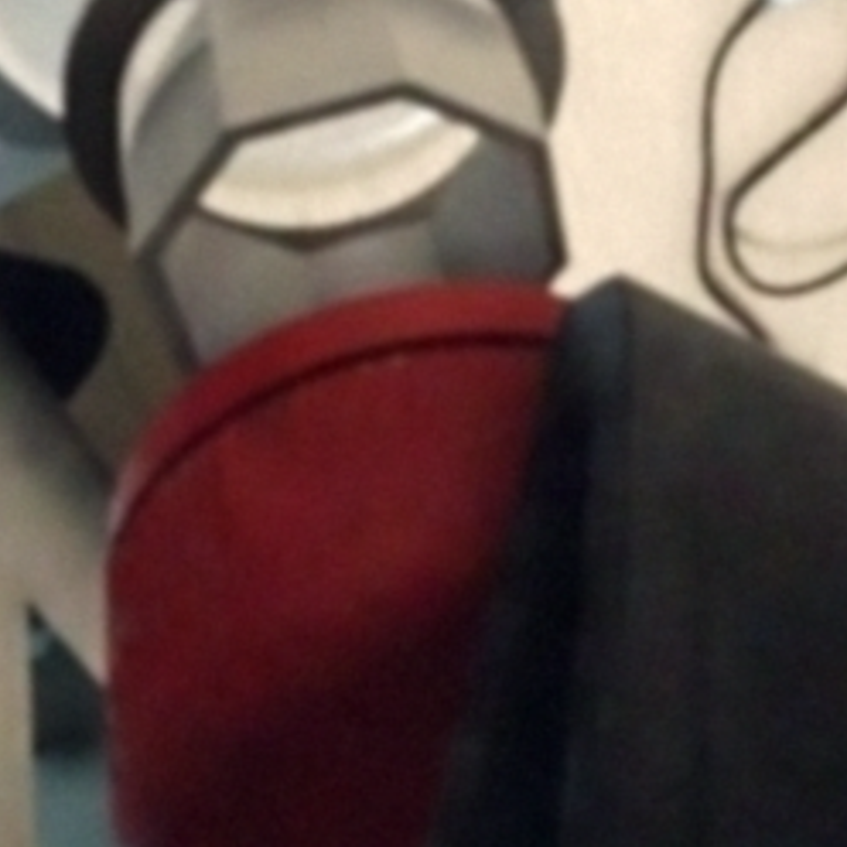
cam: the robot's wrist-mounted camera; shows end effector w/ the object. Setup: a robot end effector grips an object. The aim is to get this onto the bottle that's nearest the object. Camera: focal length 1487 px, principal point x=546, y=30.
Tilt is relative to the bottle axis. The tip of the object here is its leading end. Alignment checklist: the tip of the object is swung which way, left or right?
right
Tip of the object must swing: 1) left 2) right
1
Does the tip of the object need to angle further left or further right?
Further left
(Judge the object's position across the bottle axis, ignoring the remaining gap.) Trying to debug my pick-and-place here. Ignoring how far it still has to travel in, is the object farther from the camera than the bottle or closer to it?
Farther
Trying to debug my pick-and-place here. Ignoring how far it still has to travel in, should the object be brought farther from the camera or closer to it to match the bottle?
Closer
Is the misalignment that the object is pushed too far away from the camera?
Yes
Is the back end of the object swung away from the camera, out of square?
No
